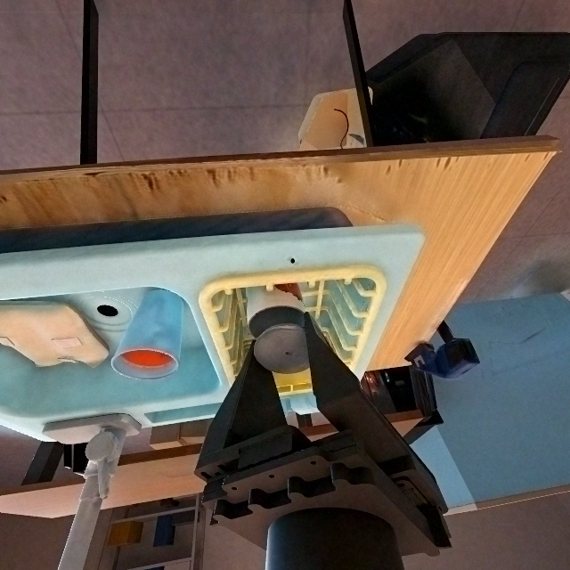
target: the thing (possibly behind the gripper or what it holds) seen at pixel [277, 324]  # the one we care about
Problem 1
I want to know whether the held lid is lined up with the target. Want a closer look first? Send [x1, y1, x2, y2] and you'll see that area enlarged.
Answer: [210, 280, 350, 420]
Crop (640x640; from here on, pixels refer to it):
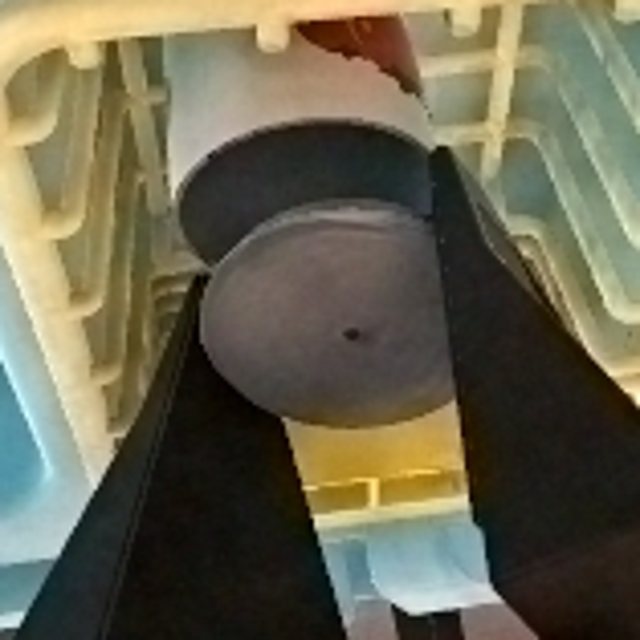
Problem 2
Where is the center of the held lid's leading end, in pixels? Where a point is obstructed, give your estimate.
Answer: [351, 297]
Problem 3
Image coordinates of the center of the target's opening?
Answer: [309, 204]
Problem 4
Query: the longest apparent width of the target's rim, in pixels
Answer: 261 px
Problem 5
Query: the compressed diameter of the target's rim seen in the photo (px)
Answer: 156 px
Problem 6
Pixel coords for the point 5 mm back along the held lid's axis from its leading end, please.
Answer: [351, 320]
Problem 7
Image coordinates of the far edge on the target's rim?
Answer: [321, 275]
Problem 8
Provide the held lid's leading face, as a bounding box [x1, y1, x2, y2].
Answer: [219, 197, 482, 385]
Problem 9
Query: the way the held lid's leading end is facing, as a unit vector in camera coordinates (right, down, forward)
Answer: [0.00, -0.53, 0.85]
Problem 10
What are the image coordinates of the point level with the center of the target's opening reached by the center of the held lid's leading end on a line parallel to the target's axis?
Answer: [338, 222]
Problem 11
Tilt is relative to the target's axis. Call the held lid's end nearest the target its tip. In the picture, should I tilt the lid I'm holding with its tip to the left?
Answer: Yes
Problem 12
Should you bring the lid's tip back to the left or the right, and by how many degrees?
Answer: The left, 6.8°
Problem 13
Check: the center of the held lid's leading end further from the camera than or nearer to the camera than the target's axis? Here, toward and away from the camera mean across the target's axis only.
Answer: Further
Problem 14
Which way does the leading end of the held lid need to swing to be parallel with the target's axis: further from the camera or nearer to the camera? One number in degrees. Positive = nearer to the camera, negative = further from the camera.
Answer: 13.0
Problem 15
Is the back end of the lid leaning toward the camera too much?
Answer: Yes
